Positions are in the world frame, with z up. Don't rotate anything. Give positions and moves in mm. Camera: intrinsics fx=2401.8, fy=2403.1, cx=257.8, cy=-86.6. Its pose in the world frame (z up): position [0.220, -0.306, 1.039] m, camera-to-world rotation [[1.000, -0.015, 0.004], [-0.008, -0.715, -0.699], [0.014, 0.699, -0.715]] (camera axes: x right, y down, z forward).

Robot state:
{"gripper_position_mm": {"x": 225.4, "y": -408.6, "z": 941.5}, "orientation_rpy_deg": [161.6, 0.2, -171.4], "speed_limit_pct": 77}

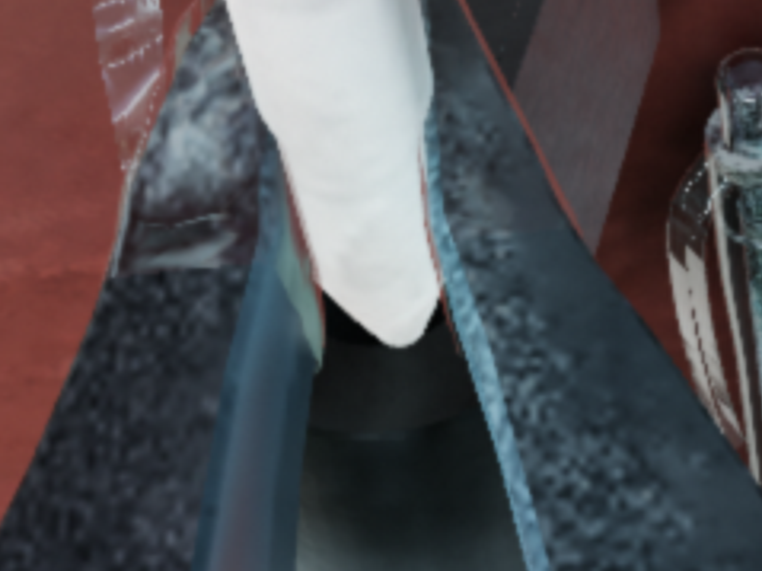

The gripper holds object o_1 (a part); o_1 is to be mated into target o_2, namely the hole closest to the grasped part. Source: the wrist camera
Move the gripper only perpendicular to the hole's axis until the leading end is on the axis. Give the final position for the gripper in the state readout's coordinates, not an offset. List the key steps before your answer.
Now at {"x": 225.4, "y": -408.6, "z": 941.5}
Move by {"x": -1.3, "y": -0.2, "z": -6.4}
x: 225.4 - 1.3 = 224.1
y: -408.6 - 0.2 = -408.8
z: 941.5 - 6.4 = 935.1
Answer: {"x": 224.1, "y": -408.8, "z": 935.1}
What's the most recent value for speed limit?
77%
